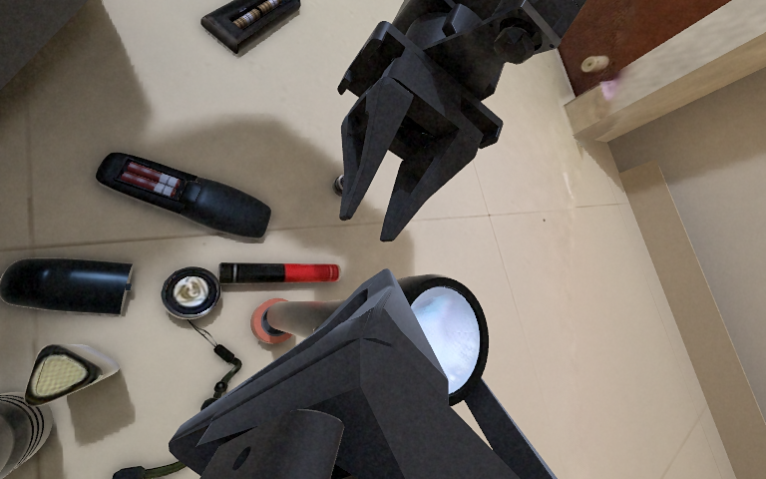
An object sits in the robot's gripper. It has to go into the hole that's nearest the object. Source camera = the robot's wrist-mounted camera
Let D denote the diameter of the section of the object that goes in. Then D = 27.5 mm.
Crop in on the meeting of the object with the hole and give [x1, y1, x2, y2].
[250, 280, 350, 380]
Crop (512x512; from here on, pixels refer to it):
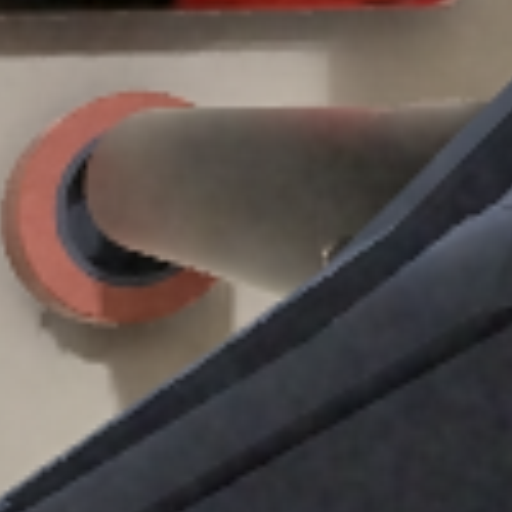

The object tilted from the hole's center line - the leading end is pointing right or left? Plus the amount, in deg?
1° right

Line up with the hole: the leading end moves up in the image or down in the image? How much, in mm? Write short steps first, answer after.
Leading end at (157, 179), hole at (137, 204)
Gap along the axis ≈ 19.5 mm
Pushed straight in, it lands at (132, 186)
Its miss has a component of 17.9 px up in the image
Scale that way ≈ 4.99 px/mm
Offset = 17.9 / 4.99 = 3.6 mm
Answer: 3.6 mm down

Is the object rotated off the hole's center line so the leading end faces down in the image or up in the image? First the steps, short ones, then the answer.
Leading end at (157, 179)
50 mm back along its center line: (225, 189)
If it were straight, that would be at (234, 156)
The difference has a component of 33.4 px down in the image
At about 5.97 px/mm, that's 33.4 / 5.97 = 5.6 mm
Its tail end leans asin(5.6 / 50) = 6° that way, so its leading end points up in the image
Answer: up
